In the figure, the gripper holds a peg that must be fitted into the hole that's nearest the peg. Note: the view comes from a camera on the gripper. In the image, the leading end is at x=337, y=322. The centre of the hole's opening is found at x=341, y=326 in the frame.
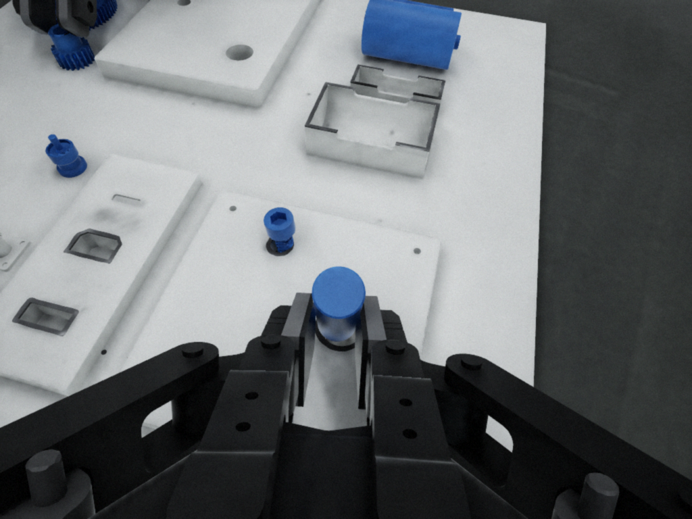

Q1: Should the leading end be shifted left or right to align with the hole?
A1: right

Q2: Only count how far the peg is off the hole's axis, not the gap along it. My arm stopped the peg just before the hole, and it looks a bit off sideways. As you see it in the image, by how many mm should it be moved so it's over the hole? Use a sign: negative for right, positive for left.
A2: -2.0 mm

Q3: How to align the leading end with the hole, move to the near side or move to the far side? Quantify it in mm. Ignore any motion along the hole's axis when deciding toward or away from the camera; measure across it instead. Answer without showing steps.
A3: 0.2 mm to the near side

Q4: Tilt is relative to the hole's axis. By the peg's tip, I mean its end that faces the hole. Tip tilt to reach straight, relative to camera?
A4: 15° toward the camera.
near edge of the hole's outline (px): x=341, y=346
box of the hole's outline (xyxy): [320, 307, 363, 346]
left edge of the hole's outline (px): x=320, y=325
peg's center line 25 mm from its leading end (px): x=337, y=309
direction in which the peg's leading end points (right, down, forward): [-0.02, 0.31, 0.95]
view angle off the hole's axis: 24°
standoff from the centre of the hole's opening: 3.2 mm
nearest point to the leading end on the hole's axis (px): x=342, y=322
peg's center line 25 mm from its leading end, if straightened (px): x=338, y=292
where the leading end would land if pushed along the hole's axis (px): x=337, y=325
